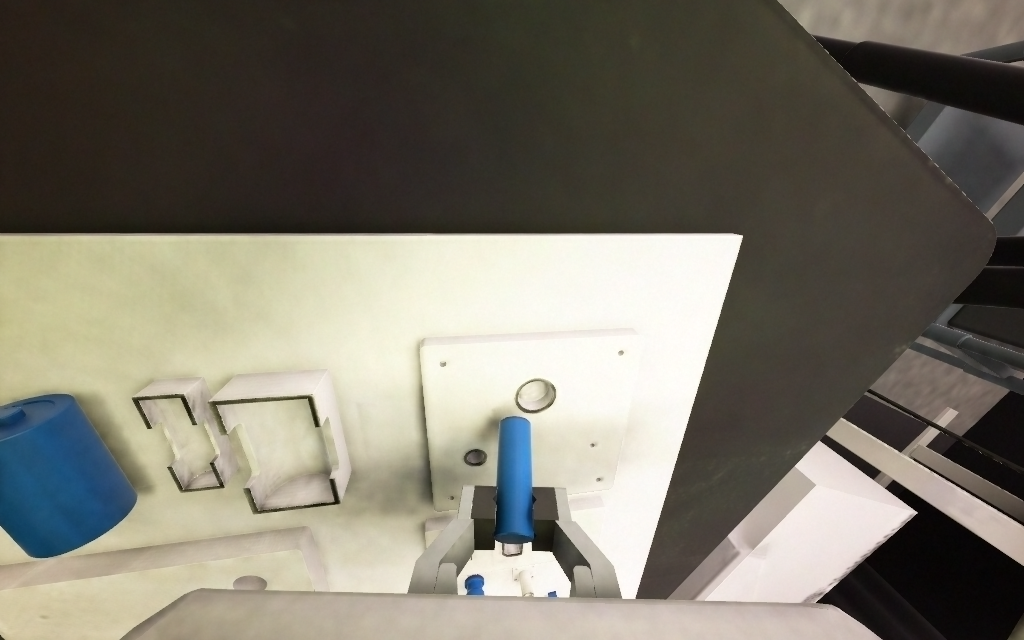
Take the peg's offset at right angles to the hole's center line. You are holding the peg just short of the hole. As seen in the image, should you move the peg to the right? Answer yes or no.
Yes

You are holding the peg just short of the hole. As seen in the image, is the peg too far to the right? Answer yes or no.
No

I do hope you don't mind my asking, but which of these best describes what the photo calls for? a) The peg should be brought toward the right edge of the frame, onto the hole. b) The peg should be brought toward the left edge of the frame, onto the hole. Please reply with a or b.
a

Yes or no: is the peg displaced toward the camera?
No

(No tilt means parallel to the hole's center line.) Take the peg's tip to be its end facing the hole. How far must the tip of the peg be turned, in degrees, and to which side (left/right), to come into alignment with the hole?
15 degrees, left

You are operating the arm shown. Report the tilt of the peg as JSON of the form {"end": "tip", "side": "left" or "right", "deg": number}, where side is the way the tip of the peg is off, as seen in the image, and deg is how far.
{"end": "tip", "side": "right", "deg": 15}

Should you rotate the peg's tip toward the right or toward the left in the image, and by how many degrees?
Toward the left, 15°

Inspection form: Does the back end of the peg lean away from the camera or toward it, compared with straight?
The back end leans 17° away from the camera.
